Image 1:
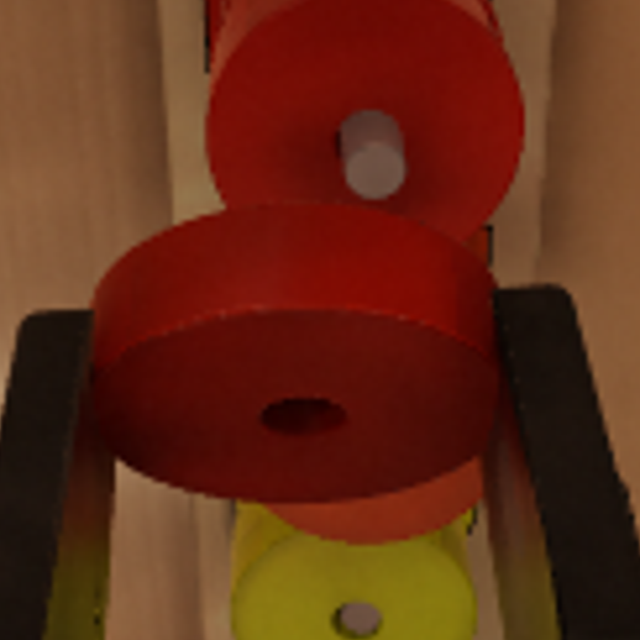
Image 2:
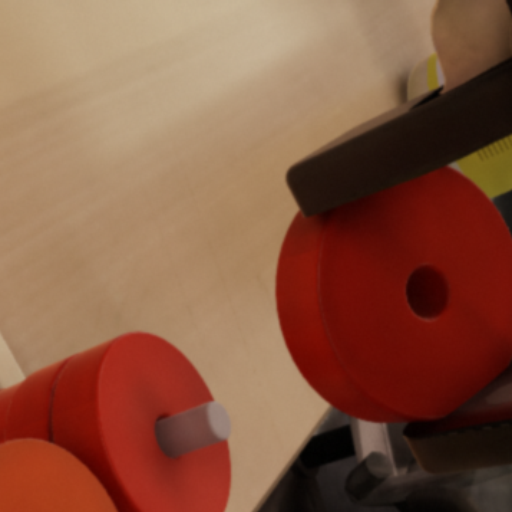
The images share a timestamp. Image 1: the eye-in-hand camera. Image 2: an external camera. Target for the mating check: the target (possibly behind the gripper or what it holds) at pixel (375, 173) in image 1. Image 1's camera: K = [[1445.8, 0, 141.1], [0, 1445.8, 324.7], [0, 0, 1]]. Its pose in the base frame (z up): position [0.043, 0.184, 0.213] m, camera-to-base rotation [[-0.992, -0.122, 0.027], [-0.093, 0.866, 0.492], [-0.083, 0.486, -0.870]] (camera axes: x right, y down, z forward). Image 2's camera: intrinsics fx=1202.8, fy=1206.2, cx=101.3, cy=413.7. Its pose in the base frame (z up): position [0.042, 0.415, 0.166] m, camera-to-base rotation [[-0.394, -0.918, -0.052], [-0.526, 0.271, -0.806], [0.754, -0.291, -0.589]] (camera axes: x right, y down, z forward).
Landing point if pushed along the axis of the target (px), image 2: (195, 369)
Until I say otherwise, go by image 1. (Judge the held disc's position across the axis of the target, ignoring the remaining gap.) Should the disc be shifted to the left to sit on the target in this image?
No
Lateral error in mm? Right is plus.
-9 mm
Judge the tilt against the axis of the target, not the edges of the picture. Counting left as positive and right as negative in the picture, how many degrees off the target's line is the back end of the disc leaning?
2°
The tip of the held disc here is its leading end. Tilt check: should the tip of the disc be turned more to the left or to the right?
left
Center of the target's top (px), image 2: (220, 420)
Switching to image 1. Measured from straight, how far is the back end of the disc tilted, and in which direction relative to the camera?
30°, away from the camera
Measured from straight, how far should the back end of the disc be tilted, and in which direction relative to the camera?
30°, toward the camera
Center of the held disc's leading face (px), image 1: (293, 319)
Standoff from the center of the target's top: 34 mm
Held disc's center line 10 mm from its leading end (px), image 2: (424, 288)
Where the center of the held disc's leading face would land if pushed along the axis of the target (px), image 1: (290, 171)
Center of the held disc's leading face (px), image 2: (379, 297)
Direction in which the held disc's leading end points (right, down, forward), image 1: [0.03, -0.86, 0.51]
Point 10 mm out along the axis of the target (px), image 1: (381, 210)
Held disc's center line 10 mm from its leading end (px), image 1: (295, 417)
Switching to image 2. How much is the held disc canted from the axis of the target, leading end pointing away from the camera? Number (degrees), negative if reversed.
29
